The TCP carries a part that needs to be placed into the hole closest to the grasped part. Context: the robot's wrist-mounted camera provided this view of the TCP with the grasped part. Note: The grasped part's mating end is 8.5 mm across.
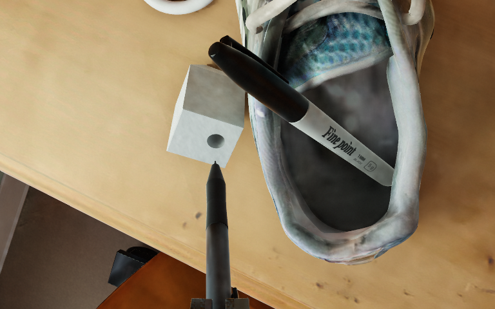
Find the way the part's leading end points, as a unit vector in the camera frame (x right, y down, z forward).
[-0.08, -0.54, 0.84]

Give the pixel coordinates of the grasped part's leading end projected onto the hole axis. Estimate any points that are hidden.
x=213, y=164

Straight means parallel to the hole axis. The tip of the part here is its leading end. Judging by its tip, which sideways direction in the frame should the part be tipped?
Right

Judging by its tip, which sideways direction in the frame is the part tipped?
Left

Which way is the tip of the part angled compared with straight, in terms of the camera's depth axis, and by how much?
Away from the camera, 6°

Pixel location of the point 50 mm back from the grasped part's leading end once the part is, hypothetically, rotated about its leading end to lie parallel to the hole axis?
x=208, y=238

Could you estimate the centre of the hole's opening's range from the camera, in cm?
28.5 cm

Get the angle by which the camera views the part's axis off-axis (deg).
34°

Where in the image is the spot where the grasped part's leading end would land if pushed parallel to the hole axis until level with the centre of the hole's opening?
x=217, y=137

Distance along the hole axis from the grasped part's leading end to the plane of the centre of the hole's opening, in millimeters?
19 mm

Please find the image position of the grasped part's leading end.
x=215, y=161

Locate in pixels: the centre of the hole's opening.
x=215, y=141

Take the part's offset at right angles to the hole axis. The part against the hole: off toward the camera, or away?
toward the camera

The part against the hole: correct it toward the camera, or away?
away

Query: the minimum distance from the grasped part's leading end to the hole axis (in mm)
2 mm
